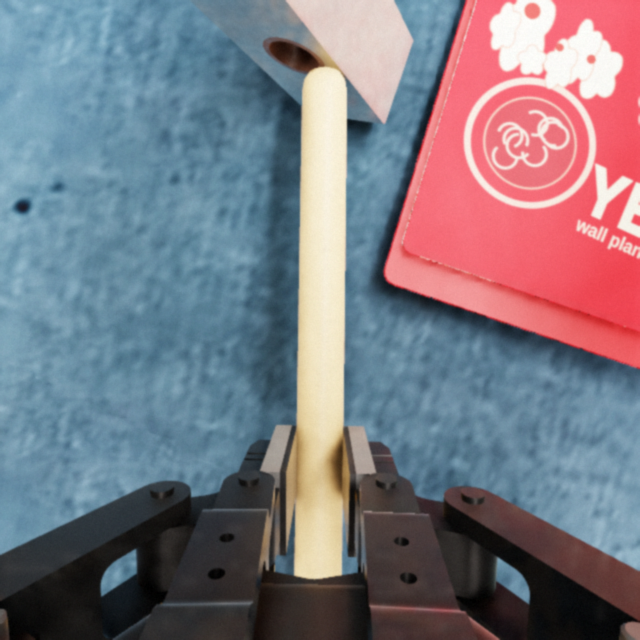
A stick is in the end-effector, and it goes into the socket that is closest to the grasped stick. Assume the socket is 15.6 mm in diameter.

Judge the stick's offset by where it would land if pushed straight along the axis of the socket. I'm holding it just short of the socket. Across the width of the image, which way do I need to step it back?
To the left.
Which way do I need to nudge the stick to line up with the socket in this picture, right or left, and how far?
Left, 9 mm
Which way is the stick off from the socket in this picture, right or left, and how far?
Right, 9 mm
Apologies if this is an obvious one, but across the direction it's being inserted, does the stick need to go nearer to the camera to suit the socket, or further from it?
further
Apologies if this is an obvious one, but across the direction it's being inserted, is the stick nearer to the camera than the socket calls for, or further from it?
nearer
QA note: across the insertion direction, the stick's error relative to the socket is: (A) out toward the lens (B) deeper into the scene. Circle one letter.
A
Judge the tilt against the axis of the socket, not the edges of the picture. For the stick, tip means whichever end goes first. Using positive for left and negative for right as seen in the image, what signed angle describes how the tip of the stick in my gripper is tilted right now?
18°
